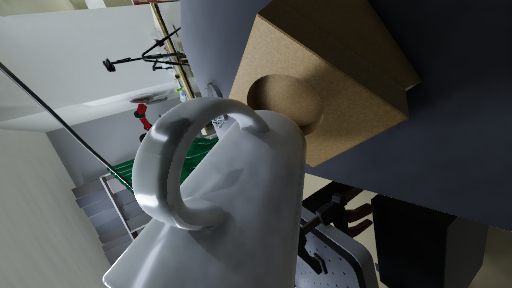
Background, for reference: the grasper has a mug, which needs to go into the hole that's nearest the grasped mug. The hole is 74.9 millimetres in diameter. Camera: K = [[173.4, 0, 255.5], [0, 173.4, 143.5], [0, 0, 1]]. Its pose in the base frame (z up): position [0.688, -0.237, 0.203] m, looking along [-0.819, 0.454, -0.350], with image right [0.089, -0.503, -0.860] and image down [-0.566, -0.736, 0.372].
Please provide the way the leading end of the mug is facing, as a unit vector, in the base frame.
[-0.18, 0.63, -0.76]
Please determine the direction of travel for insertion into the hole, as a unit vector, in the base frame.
[0.00, 0.60, -0.80]
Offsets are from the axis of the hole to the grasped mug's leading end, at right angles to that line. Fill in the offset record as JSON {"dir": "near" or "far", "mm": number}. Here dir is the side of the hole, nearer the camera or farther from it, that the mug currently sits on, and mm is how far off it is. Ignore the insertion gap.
{"dir": "far", "mm": 16.3}
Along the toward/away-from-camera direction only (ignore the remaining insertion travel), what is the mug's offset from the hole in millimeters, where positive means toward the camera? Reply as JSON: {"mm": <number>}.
{"mm": -16.3}
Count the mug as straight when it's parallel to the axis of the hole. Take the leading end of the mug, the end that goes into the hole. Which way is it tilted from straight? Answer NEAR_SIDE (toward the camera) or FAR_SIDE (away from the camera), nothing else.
FAR_SIDE
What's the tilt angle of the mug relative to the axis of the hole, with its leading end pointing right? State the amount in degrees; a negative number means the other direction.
-2
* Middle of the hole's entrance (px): (282, 110)
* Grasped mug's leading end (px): (267, 142)
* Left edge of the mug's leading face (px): (233, 127)
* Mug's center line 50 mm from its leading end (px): (249, 185)
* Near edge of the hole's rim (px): (297, 78)
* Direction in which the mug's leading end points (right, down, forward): [0.32, -0.64, 0.70]
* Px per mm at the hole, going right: 1.0
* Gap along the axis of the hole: 29.7 mm
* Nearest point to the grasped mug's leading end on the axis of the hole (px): (271, 132)
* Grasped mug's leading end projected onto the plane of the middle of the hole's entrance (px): (277, 121)
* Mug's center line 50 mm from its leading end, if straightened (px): (245, 189)
